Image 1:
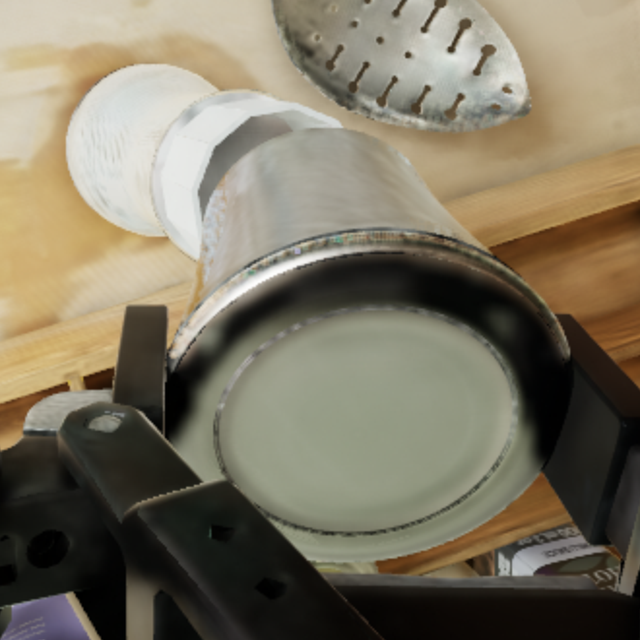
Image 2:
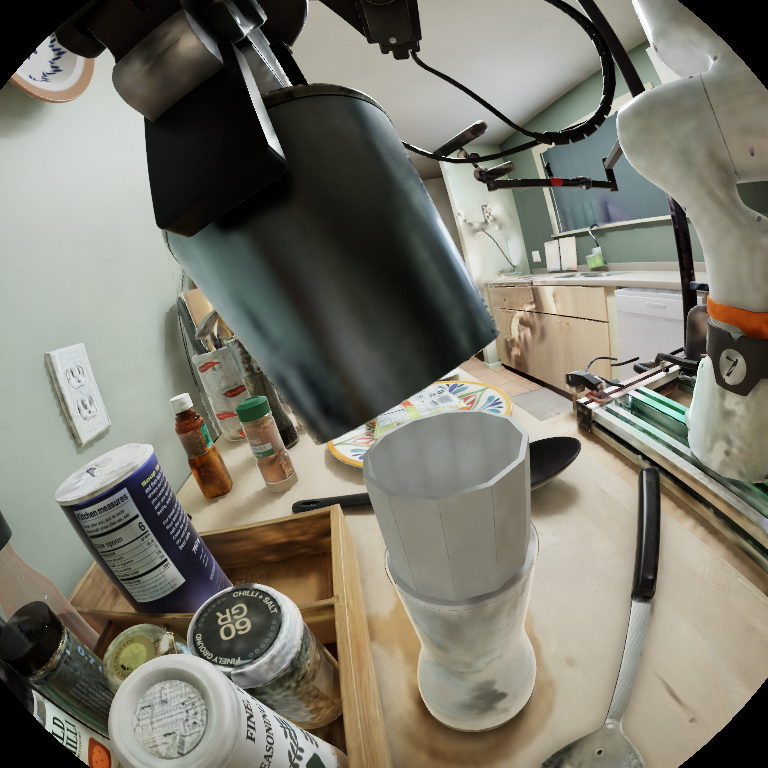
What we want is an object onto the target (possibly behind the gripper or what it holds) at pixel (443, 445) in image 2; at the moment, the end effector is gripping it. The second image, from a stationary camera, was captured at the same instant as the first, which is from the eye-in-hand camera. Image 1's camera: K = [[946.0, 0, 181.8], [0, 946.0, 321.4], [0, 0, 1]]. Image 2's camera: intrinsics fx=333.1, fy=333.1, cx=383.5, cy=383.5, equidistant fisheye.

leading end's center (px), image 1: (316, 233)
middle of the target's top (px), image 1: (282, 198)
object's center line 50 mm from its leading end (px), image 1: (352, 383)
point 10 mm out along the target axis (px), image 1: (297, 204)
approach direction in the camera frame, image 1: [-0.21, -0.24, 0.95]
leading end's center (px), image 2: (407, 387)
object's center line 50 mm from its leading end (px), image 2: (298, 214)
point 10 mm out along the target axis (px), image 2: (436, 408)
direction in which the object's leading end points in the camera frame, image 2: [0.52, 0.85, 0.02]
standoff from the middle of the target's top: 17.1 mm
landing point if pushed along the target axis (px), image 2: (422, 453)
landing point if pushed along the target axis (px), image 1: (289, 222)

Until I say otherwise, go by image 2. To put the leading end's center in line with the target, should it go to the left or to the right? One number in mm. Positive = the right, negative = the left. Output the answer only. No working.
5.5

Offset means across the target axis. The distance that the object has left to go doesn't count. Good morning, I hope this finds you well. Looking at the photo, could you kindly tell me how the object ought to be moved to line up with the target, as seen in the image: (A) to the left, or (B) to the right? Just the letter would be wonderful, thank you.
B

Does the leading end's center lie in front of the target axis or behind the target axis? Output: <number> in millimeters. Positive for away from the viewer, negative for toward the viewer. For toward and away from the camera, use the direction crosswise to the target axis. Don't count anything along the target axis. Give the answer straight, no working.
-1.5

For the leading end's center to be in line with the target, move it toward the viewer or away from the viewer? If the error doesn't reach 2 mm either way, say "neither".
neither

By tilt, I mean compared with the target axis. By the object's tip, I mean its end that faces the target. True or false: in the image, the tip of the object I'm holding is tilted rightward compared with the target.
True

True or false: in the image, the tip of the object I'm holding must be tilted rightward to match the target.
False

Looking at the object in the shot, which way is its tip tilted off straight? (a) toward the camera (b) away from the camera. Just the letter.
a

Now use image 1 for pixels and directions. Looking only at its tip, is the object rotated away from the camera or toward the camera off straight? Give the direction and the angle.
Away from the camera, 3°

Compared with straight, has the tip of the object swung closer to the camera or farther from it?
farther
